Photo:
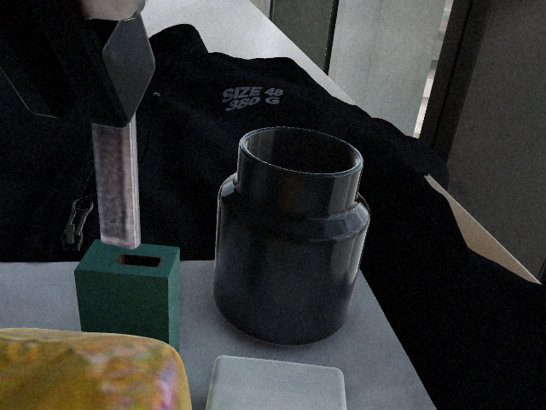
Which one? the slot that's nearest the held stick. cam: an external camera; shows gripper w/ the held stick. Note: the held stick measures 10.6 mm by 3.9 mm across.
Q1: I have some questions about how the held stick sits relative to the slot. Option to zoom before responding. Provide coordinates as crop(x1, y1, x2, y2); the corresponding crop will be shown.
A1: crop(10, 80, 250, 320)
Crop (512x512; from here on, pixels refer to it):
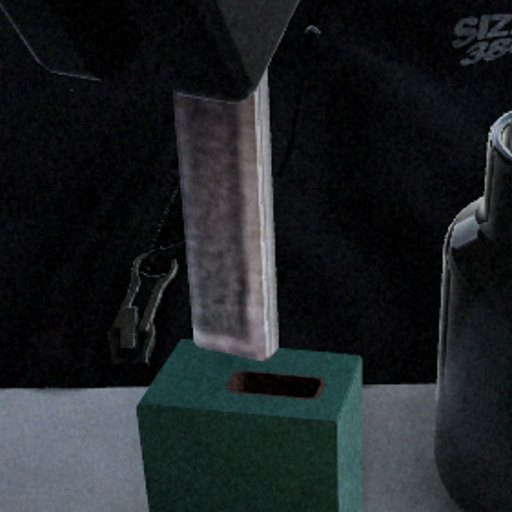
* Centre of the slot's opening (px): [276, 384]
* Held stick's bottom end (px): [237, 349]
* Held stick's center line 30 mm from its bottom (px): [223, 131]
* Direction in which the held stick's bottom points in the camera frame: [-0.09, 0.88, 0.46]
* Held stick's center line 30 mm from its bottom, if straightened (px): [222, 132]
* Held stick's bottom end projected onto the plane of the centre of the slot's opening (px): [240, 400]
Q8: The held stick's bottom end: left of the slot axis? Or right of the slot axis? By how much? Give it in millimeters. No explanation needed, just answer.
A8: Left, 5 mm
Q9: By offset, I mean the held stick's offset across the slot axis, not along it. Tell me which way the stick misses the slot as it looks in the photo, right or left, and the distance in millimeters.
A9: Left, 5 millimeters
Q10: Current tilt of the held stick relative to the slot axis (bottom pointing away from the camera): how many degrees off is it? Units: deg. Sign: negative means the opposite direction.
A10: -1
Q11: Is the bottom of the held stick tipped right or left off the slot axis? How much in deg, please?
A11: 0°
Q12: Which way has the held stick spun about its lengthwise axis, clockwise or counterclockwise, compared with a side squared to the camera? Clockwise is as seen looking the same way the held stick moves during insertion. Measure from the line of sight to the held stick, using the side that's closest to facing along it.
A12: Clockwise
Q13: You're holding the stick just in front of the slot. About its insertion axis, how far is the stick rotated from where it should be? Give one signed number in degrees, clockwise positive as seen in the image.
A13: +11°
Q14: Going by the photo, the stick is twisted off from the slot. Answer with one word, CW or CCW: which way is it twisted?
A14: CW
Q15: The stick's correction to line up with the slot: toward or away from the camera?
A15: Away
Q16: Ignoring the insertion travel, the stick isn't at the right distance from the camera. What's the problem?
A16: It's too close to the camera.
